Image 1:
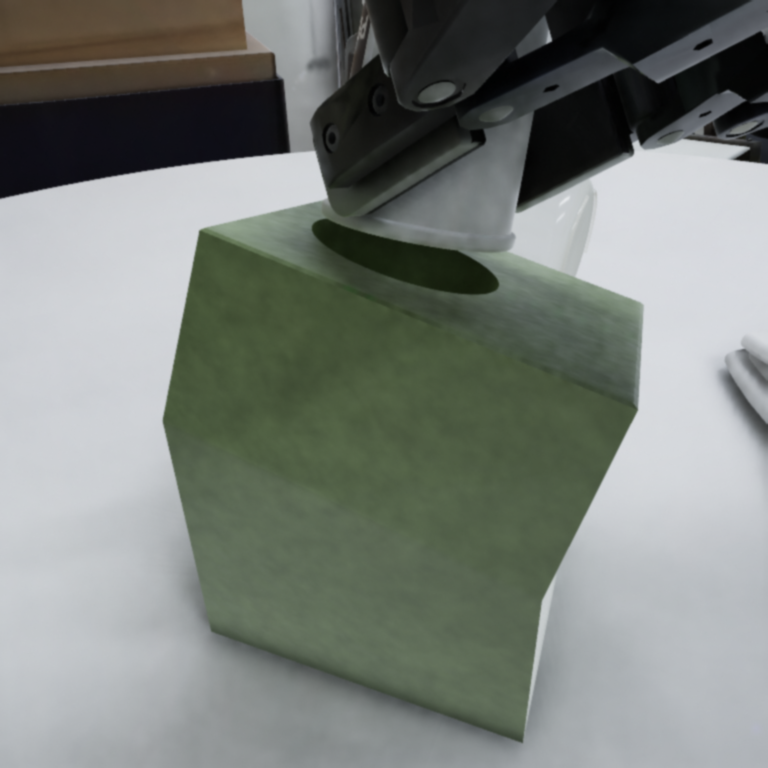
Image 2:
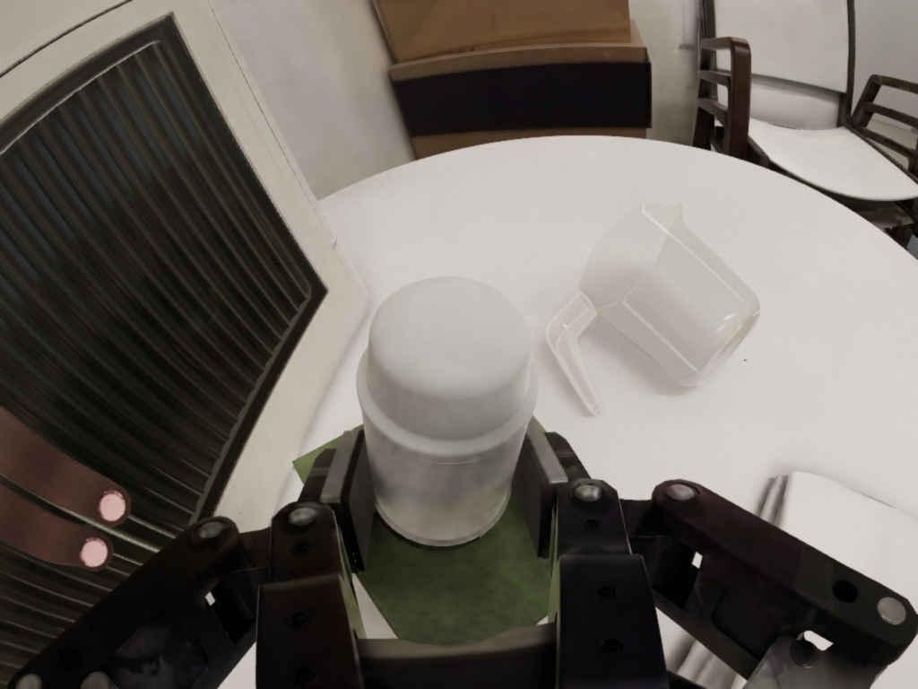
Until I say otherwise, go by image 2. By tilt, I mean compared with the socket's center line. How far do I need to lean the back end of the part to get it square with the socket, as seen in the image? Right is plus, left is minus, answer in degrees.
3°

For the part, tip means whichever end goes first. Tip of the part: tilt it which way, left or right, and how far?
3° to the left

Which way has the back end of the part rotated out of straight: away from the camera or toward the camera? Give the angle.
Away from the camera, 7°
